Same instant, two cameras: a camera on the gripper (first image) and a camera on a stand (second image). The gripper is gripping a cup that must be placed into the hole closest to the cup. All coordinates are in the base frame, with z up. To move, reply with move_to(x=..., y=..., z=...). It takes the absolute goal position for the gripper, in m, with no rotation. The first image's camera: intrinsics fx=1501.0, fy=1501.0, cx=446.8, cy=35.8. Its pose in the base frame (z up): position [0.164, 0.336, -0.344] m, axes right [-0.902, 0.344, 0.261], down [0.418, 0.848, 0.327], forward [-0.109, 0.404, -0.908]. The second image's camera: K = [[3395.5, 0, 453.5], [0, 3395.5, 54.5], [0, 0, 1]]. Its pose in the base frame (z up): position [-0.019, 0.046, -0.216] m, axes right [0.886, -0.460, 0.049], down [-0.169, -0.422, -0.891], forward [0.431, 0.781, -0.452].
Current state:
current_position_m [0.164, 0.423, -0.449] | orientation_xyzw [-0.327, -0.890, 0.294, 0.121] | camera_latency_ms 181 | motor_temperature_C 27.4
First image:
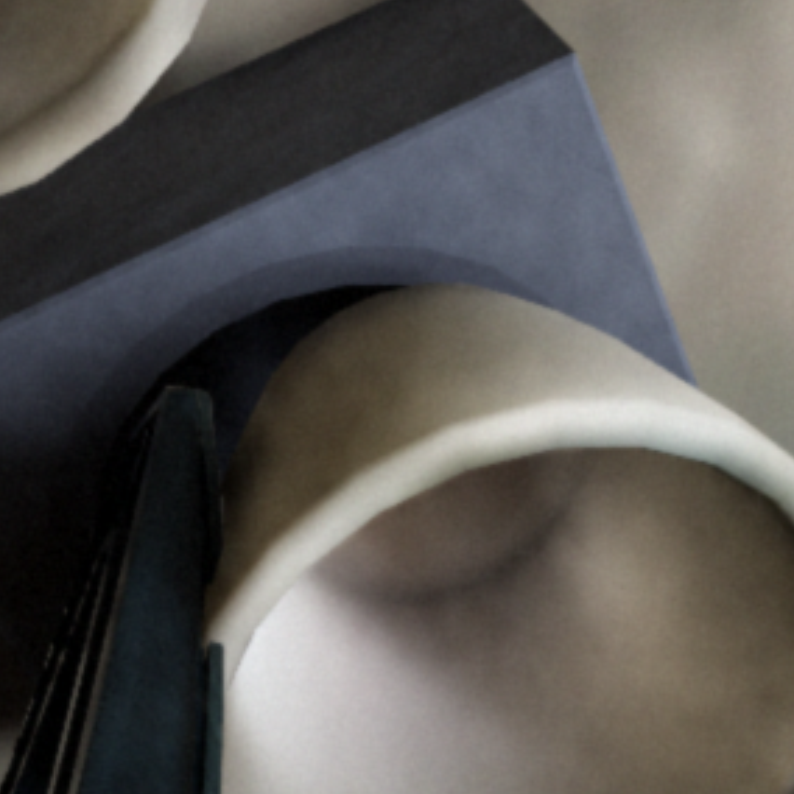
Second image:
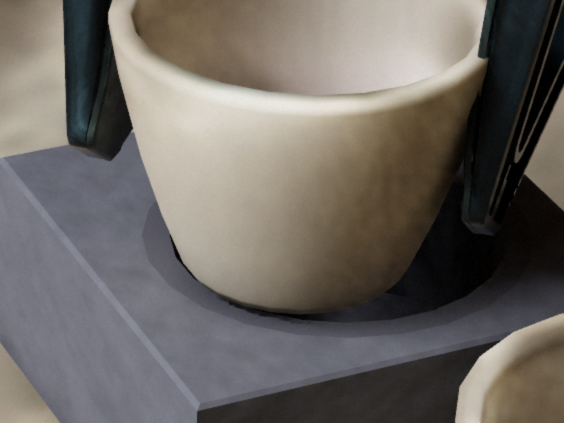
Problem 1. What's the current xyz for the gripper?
[0.164, 0.423, -0.449]
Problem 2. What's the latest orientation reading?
[-0.327, -0.890, 0.294, 0.121]
